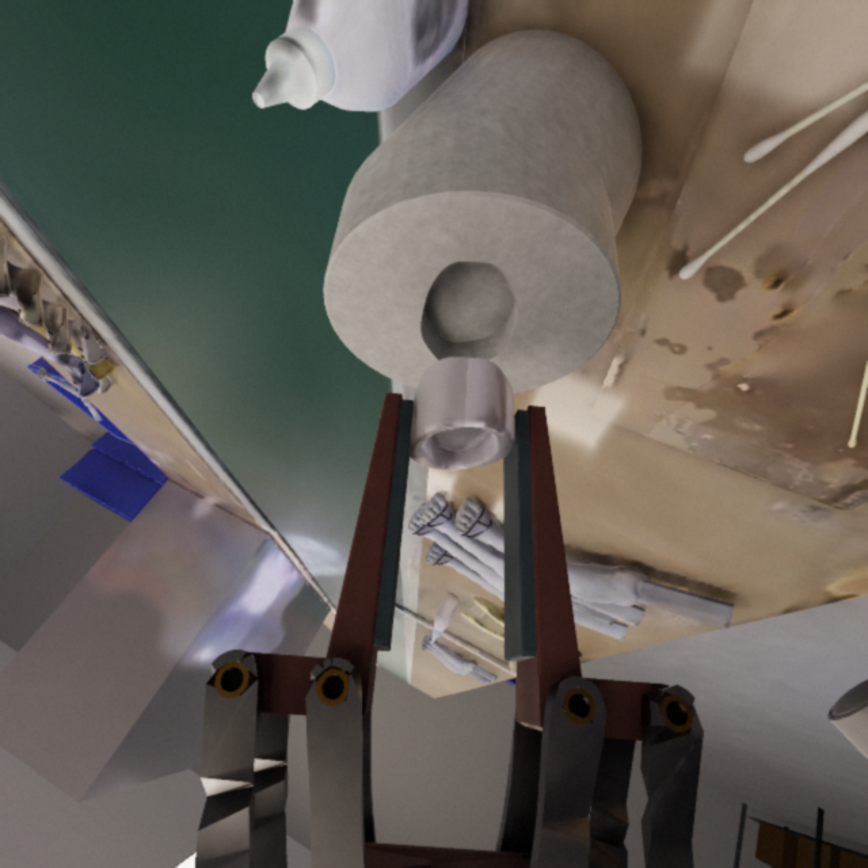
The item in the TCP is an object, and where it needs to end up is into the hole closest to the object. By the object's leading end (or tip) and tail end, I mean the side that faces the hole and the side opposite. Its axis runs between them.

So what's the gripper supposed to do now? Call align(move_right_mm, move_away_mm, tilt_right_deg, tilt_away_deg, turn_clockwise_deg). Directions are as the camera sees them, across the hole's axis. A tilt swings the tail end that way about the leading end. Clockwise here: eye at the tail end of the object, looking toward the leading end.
align(0.1, 0.1, -1, -6, 0)
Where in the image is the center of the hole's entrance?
(468, 322)
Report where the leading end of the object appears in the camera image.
(462, 399)
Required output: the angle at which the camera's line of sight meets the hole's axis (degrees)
50°
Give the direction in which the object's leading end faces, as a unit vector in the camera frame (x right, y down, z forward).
[0.07, -0.93, 0.36]
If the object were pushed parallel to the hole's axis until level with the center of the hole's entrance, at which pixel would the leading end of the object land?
(467, 322)
